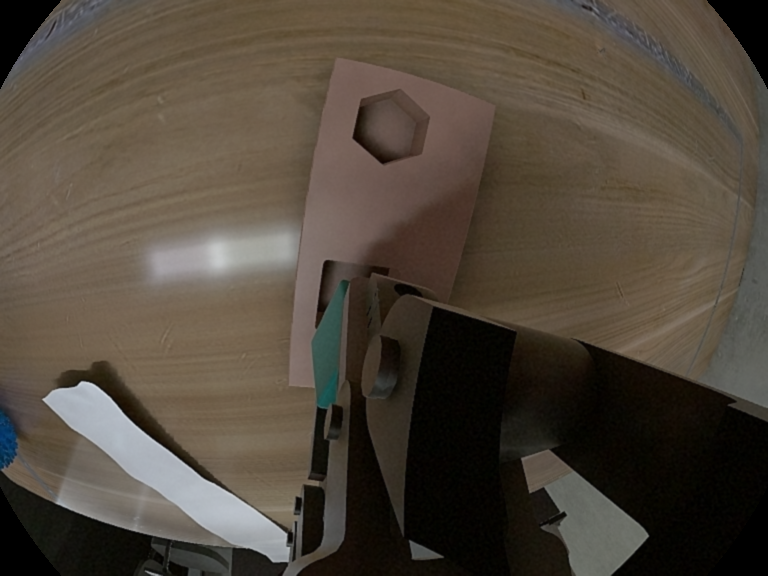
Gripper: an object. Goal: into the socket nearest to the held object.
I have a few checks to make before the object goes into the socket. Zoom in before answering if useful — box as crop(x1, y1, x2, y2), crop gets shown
crop(290, 240, 450, 400)
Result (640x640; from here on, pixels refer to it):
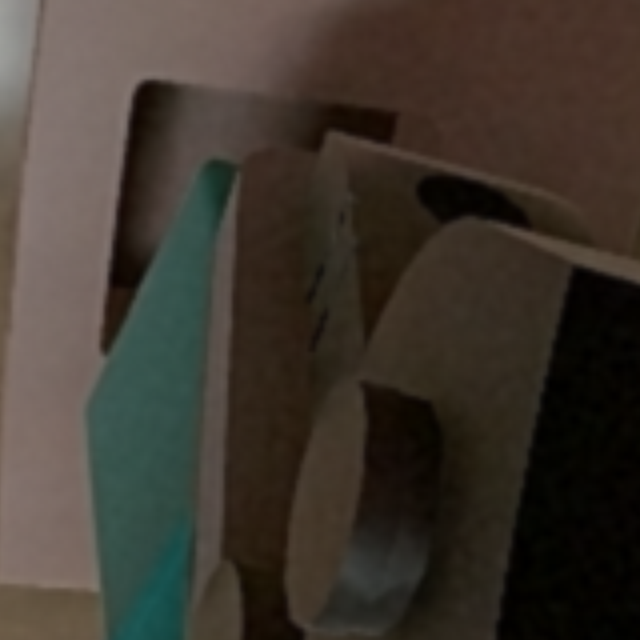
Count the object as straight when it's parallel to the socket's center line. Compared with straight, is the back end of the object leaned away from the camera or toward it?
Away from the camera
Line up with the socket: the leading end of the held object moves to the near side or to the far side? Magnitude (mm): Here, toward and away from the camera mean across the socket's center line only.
0.1 mm to the near side
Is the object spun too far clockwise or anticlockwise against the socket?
clockwise
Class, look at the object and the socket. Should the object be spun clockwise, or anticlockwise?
anticlockwise
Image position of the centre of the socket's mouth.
[268, 241]
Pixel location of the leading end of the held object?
[294, 327]
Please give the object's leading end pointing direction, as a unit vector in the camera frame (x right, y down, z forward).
[-0.24, -0.55, 0.80]
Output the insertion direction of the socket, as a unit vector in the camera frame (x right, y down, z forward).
[-0.21, -0.38, 0.90]
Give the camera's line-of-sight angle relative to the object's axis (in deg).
41.7
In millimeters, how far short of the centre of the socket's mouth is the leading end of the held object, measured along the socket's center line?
16.1 mm
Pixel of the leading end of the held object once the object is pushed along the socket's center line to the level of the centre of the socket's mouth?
[268, 243]
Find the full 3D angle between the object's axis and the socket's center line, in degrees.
11.9
